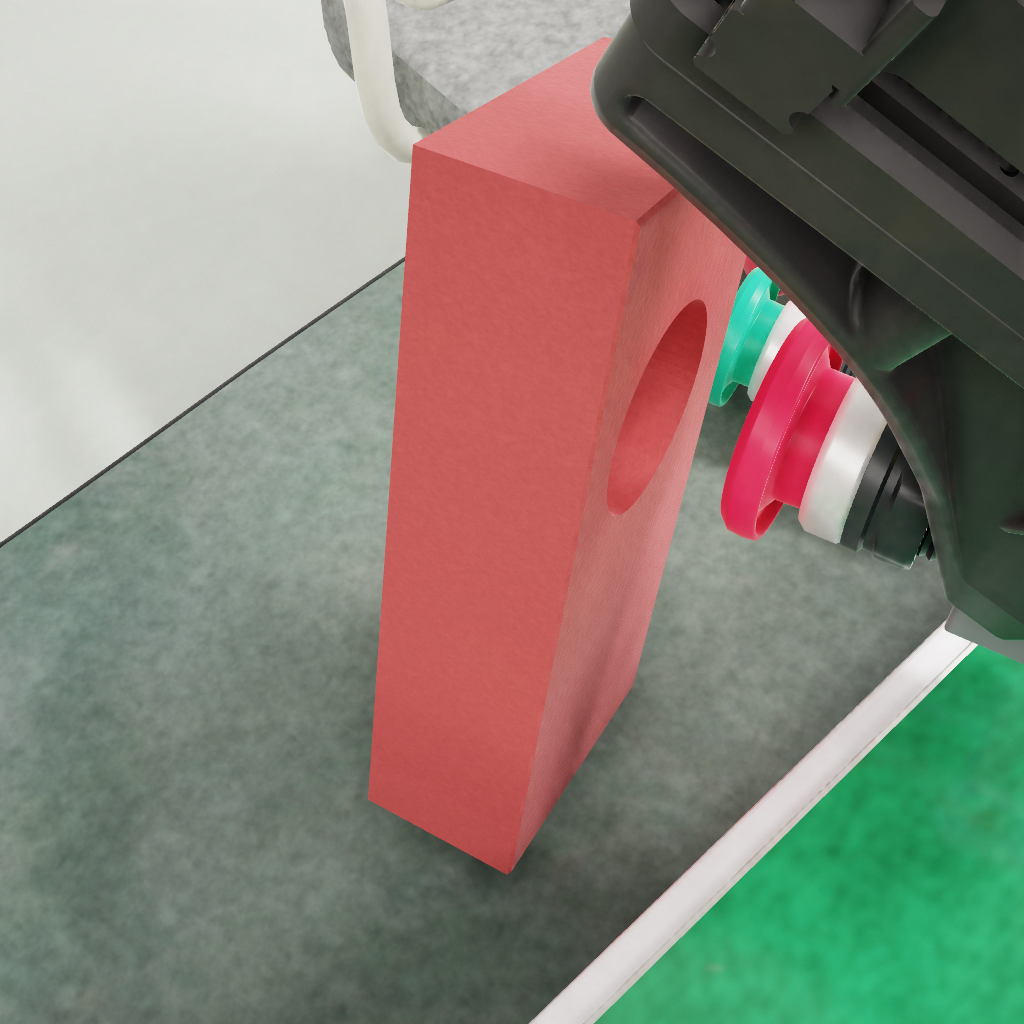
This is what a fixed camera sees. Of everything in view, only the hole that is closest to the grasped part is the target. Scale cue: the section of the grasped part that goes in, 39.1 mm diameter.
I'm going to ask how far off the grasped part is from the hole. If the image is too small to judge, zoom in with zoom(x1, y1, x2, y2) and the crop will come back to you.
zoom(514, 90, 1024, 600)
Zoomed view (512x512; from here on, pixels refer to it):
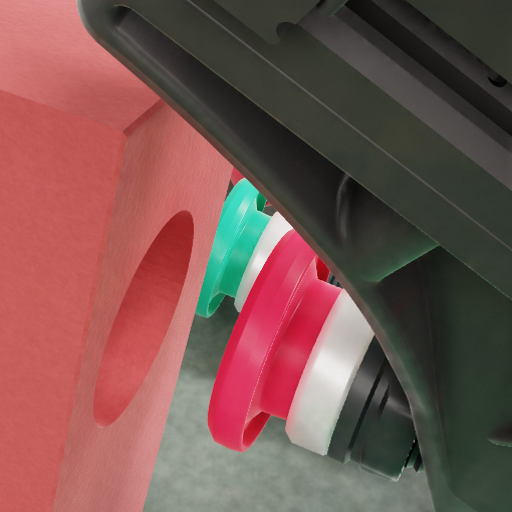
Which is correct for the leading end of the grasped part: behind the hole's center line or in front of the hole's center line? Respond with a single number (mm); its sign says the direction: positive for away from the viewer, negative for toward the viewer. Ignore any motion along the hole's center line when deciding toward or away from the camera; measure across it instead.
-3.1
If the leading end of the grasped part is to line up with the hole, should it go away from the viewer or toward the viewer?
away
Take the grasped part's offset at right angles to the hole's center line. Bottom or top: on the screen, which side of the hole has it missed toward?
top
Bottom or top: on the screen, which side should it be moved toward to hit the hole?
bottom
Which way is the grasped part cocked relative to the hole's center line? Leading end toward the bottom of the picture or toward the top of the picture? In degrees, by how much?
0 degrees
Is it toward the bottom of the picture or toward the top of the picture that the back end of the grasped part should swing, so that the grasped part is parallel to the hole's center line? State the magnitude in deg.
0 degrees
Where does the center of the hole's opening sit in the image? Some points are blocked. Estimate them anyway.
[145, 320]
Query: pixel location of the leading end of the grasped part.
[244, 327]
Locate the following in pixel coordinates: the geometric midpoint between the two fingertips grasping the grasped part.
[493, 450]
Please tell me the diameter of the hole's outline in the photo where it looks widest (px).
233 px
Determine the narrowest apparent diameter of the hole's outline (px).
53 px
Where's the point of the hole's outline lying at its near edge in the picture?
[117, 311]
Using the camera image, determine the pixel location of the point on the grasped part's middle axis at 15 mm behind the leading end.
[329, 361]
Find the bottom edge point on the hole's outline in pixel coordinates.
[102, 427]
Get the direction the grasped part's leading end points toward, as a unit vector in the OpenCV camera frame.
[-0.87, -0.39, 0.31]
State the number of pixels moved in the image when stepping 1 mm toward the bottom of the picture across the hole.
5.8
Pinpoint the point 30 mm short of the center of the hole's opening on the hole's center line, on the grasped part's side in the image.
[309, 385]
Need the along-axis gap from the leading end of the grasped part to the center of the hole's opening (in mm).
16.8 mm
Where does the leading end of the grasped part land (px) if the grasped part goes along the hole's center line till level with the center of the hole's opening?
[152, 292]
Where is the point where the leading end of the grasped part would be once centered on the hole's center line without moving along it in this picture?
[235, 356]
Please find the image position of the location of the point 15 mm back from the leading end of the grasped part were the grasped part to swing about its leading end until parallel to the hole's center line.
[329, 360]
